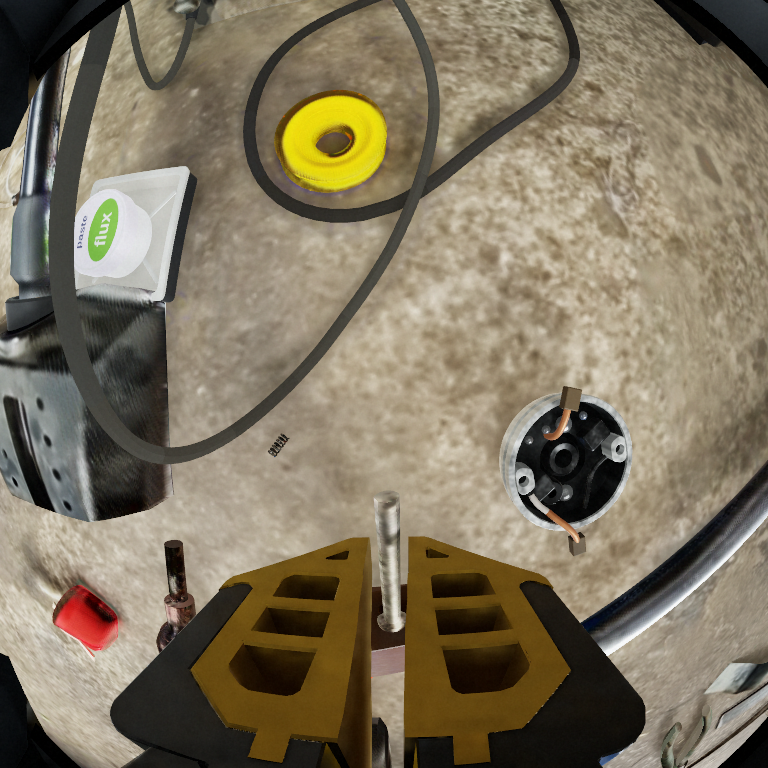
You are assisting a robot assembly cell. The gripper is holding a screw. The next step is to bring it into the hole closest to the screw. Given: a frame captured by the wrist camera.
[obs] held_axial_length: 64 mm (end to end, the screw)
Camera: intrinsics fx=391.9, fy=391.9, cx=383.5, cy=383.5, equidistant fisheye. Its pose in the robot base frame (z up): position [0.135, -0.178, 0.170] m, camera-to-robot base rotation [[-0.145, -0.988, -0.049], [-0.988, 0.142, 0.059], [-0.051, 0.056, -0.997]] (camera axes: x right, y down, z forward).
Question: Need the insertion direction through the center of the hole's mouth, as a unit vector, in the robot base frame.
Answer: [-0.86, 0.10, -0.50]
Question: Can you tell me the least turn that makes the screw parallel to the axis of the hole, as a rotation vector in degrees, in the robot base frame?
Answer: [-1, -2, 1]
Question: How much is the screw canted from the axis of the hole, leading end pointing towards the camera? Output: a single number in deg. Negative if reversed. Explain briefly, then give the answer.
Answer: If it were straight, the screw would be seen about 22° from end-on
It's seen about 23° from end-on
Its rear end leans 23 - 22 = 1° away from the camera, so its leading end points towards the camera
Final answer: 1
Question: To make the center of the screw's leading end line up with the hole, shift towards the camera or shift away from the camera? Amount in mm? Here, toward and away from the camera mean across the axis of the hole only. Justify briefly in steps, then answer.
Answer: Leading end at [392, 623], hole at [397, 612]
Gap along the axis ≈ 3.3 mm
Pushed straight in, it lands at [393, 626]
Its miss has a component of 13.9 px towards the camera
Scale that way ≈ 2.6 px/mm
Offset = 13.9 / 2.6 = 5.3 mm
Final answer: away, 5.3 mm
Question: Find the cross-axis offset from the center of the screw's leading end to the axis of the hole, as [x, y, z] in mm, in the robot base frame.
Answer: [2.6, -1.6, -4.7]
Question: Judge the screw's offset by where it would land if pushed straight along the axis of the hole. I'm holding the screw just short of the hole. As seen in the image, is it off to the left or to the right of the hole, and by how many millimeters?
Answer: To the left, 1.8 mm
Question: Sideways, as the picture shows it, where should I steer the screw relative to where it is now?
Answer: Further right
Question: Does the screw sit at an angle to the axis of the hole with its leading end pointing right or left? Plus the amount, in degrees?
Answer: left, 1 degree
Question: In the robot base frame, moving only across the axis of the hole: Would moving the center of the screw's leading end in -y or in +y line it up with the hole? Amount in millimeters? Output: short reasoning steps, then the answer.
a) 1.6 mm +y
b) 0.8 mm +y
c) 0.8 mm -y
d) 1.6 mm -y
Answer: Move right ≈ 1.8 mm, along [-0.06, -0.99, -0.08]
Move away from the camera ≈ 5.3 mm, along [0.51, 0.03, -0.86]
y: 1.8 × -0.99 + 5.3 × 0.03 = -1.6 mm
Final answer: d
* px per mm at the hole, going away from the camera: 2.6
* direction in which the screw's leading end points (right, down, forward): [0.04, 0.85, 0.52]
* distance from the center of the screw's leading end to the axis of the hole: 5.6 mm
